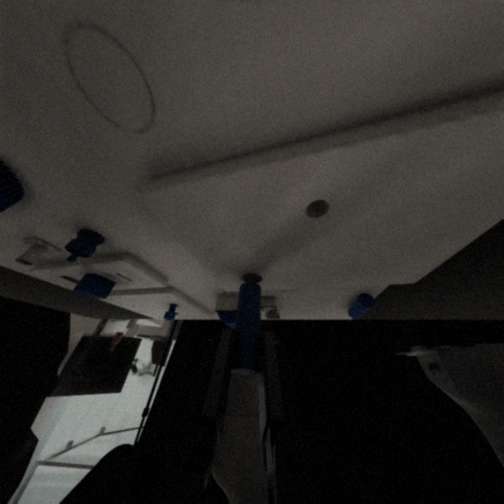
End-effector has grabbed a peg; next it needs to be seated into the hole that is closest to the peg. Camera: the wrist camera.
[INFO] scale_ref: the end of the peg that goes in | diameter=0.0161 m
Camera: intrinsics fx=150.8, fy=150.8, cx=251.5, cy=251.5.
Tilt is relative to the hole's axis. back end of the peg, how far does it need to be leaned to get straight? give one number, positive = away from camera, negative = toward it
+11.0°
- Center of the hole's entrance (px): (251, 278)
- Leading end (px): (250, 287)
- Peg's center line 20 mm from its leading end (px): (248, 314)
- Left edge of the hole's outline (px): (241, 278)
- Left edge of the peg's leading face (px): (239, 287)
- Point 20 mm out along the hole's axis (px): (250, 304)
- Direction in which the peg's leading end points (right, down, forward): [0.04, -0.67, 0.74]
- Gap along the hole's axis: 9 mm
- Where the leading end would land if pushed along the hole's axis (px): (251, 277)
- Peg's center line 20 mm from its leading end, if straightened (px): (248, 316)
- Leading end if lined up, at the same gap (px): (251, 289)
